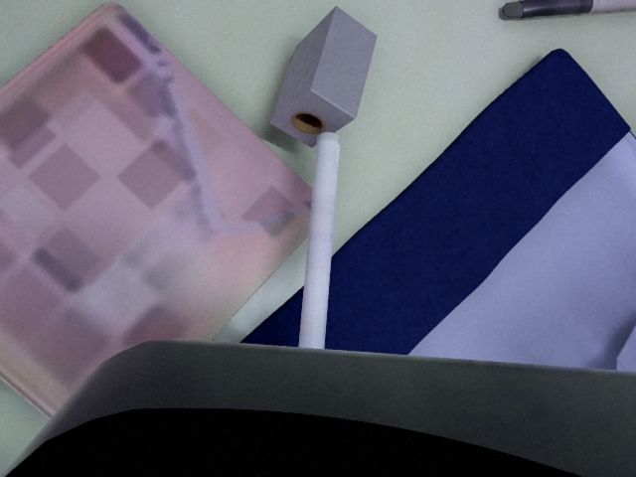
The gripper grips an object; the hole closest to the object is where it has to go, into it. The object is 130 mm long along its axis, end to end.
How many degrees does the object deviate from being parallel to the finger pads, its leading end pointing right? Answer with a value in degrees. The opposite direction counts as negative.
1
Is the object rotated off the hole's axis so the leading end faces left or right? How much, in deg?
left, 10°
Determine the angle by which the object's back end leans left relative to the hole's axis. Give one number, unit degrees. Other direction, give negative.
-10
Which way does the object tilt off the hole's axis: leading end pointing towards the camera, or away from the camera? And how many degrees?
towards, 9°
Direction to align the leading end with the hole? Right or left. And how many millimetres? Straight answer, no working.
left, 7.5 mm
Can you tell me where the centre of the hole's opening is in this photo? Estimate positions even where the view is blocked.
(307, 123)
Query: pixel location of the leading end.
(329, 135)
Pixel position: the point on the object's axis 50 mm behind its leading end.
(315, 292)
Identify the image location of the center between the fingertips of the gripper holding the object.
(311, 375)
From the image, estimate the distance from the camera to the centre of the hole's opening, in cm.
18.0 cm
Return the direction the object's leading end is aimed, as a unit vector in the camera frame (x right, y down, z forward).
[0.08, -0.96, 0.25]
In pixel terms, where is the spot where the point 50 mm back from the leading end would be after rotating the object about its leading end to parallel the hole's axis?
(288, 280)
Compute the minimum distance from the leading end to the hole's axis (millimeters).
7.6 mm
